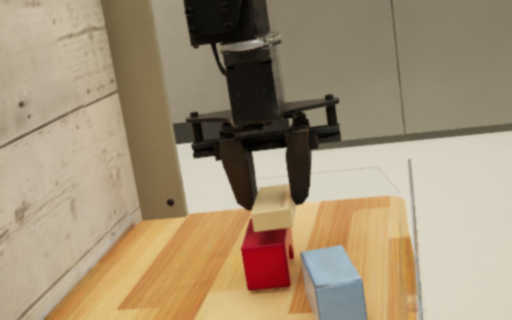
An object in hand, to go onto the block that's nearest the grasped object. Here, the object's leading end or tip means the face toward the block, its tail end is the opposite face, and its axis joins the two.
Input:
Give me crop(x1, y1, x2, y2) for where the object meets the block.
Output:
crop(210, 160, 340, 290)
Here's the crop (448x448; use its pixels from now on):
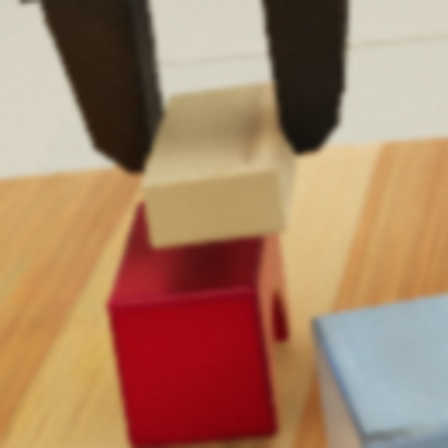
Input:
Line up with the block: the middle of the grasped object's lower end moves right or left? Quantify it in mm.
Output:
Left, 8.7 mm
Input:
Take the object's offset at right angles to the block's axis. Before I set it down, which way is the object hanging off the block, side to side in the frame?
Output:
Right
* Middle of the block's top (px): (193, 239)
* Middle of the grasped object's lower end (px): (230, 191)
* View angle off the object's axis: 72°
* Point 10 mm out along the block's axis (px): (185, 192)
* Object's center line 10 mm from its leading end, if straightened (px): (223, 142)
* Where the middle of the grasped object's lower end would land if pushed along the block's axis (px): (237, 242)
